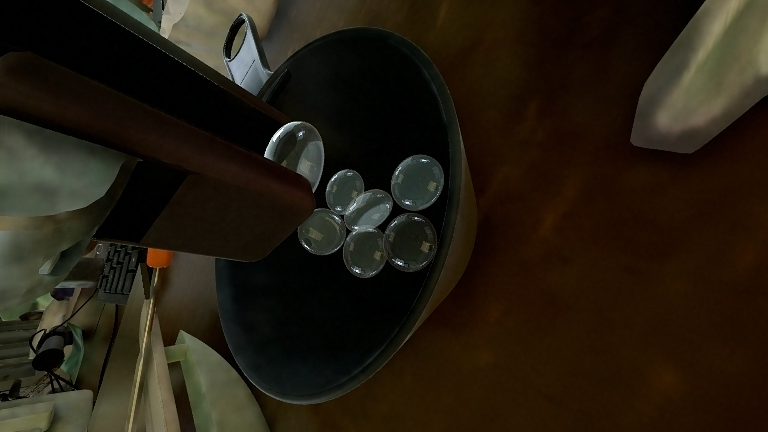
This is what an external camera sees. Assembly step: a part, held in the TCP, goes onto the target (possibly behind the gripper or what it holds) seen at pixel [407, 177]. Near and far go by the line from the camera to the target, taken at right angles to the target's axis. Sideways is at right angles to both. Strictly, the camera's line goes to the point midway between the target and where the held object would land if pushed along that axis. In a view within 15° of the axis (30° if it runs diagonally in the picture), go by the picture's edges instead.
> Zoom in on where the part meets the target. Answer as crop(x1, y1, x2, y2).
crop(200, 50, 470, 320)
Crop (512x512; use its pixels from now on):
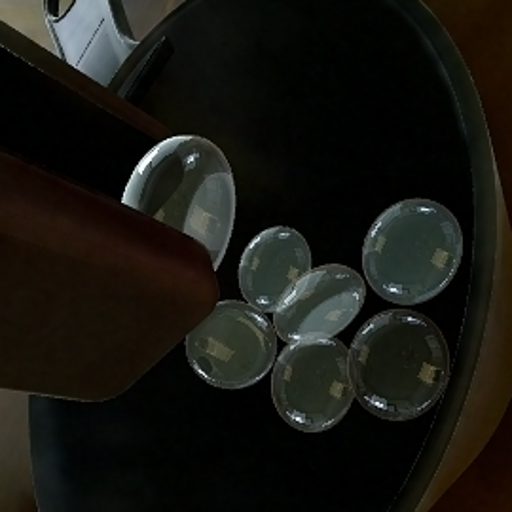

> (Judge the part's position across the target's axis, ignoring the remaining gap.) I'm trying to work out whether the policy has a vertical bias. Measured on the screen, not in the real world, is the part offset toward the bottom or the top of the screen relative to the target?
Bottom

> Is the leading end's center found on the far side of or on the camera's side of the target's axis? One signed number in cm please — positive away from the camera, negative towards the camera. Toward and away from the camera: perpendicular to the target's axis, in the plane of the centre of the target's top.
0.2

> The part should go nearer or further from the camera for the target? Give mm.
Nearer, 2 mm.

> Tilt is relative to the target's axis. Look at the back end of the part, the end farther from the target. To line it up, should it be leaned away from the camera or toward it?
Toward it

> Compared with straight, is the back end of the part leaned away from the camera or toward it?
Away from the camera

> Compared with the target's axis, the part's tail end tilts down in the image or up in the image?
down

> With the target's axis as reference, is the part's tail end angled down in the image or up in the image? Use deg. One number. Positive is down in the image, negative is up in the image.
6.7

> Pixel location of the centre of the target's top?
(393, 241)

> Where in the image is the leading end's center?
(205, 226)

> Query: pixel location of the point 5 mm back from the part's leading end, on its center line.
(164, 215)

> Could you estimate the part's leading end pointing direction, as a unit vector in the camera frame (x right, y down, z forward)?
[0.73, 0.14, 0.67]

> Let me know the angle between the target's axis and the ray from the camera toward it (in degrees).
37.6 degrees

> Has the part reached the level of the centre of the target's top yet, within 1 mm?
no

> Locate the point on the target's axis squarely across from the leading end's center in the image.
(245, 155)

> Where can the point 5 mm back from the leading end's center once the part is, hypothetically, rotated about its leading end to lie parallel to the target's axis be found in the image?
(168, 212)

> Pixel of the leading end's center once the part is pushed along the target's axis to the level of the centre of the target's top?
(361, 289)
